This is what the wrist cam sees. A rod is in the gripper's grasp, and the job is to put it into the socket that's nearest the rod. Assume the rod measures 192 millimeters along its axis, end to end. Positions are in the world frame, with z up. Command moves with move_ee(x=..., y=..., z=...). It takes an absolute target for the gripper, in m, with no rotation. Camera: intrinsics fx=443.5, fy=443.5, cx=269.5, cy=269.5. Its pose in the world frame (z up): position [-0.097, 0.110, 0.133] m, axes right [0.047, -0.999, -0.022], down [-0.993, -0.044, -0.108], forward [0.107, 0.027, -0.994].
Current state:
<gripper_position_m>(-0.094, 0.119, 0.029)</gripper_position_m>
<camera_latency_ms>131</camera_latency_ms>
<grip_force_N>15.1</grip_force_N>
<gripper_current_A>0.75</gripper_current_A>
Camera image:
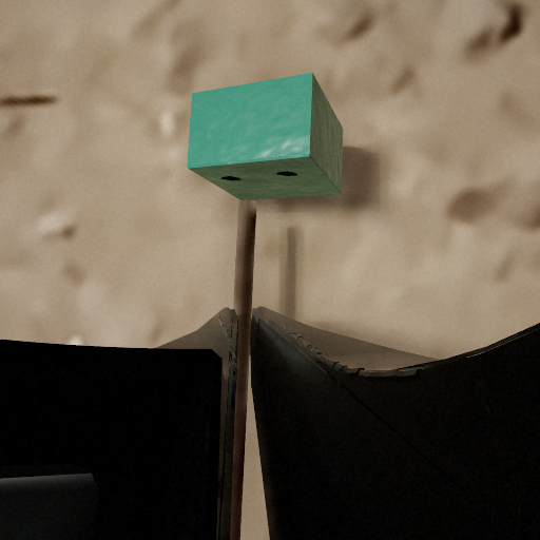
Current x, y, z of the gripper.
(-0.094, 0.119, 0.029)
